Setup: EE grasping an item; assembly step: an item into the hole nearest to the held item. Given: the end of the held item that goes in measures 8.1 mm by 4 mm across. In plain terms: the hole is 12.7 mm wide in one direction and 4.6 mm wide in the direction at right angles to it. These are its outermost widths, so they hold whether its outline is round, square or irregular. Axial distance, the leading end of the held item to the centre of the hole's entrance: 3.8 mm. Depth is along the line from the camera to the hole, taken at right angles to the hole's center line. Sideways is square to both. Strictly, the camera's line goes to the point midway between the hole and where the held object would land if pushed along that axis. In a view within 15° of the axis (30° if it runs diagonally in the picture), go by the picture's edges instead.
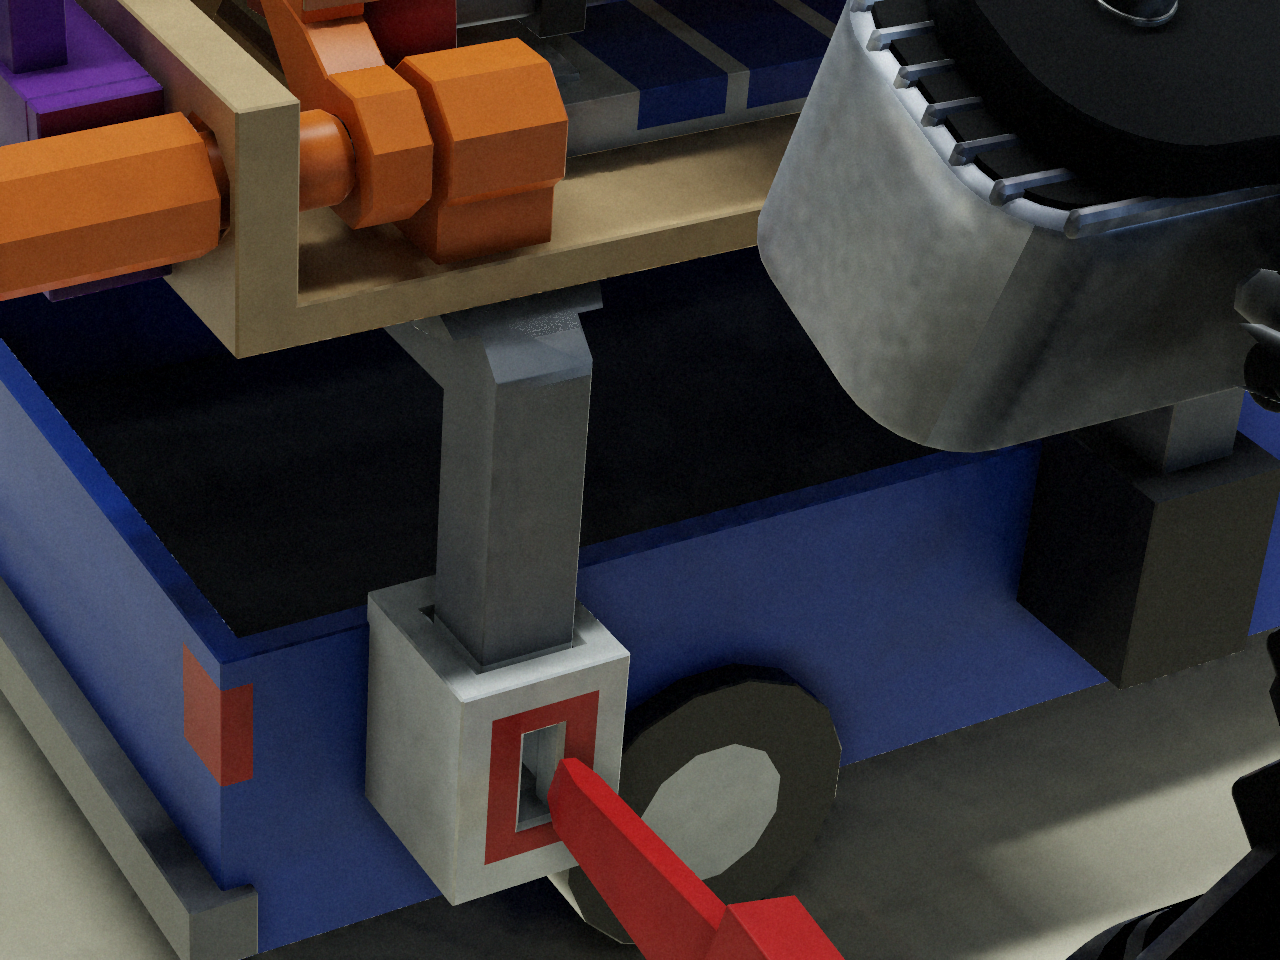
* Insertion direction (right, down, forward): [-0.50, -0.50, 0.71]
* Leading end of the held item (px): (559, 777)
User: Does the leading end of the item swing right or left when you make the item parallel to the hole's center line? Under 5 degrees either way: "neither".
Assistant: neither
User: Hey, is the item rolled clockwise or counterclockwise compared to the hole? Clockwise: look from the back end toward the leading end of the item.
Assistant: Clockwise
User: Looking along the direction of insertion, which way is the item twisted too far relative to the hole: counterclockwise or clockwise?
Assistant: clockwise
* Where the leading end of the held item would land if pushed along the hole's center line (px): (544, 758)
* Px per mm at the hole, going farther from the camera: 5.8
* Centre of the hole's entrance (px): (540, 776)
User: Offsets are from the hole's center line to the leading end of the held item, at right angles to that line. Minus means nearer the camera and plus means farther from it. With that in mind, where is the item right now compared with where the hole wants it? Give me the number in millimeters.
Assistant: -2.0 mm
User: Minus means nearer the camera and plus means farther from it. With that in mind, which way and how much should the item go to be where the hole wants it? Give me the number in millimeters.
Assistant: +2.0 mm
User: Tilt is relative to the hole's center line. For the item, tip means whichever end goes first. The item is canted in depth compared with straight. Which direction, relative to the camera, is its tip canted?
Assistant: Toward the camera
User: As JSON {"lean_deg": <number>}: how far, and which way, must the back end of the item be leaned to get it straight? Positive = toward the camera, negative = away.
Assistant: {"lean_deg": 3}
